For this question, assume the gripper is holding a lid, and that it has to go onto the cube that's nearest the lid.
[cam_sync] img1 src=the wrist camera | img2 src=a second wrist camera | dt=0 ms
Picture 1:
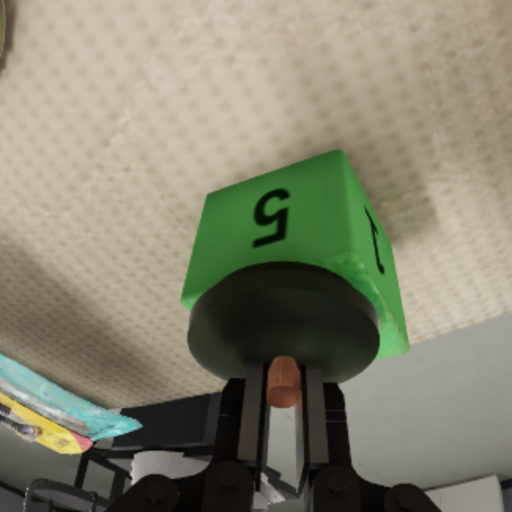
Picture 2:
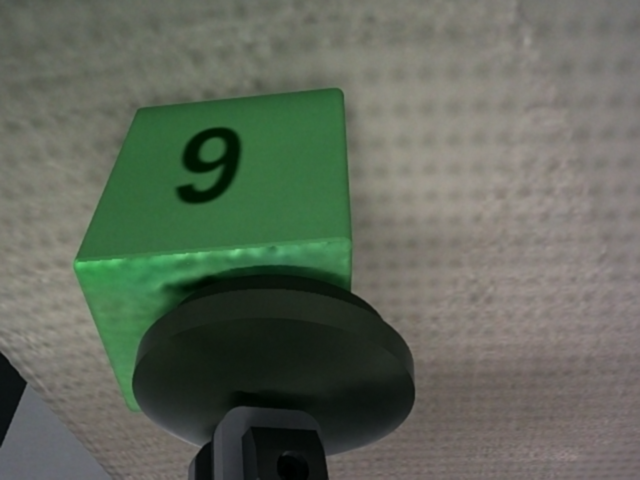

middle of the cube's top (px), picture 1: [302, 332]
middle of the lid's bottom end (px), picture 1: [284, 315]
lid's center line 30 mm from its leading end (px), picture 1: [282, 389]
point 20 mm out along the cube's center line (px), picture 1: [301, 377]
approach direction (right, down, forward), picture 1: [0.06, -0.66, 0.75]
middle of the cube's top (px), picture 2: [221, 344]
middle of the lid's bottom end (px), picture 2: [278, 347]
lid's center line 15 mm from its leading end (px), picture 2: [274, 401]
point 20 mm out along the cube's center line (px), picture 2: [211, 416]
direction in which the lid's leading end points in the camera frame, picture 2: [0.01, -0.72, 0.70]
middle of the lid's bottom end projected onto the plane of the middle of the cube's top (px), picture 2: [278, 341]
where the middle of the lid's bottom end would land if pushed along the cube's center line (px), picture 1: [284, 310]
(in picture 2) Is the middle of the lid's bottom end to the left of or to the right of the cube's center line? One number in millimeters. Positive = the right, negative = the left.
14.4
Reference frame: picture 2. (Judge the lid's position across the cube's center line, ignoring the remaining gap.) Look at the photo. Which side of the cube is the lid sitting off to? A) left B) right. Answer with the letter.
B
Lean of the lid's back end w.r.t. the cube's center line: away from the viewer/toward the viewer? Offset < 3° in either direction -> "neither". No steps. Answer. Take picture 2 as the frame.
neither
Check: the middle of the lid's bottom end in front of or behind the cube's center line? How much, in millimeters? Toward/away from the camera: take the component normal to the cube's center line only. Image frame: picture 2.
in front, 3.6 mm
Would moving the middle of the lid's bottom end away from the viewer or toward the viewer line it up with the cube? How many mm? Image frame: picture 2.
away, 3.6 mm
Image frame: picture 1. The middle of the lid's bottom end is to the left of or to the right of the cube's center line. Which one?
left
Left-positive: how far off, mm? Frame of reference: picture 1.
6.9 mm
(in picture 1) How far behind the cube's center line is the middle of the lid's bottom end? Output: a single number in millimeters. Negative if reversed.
-13.2
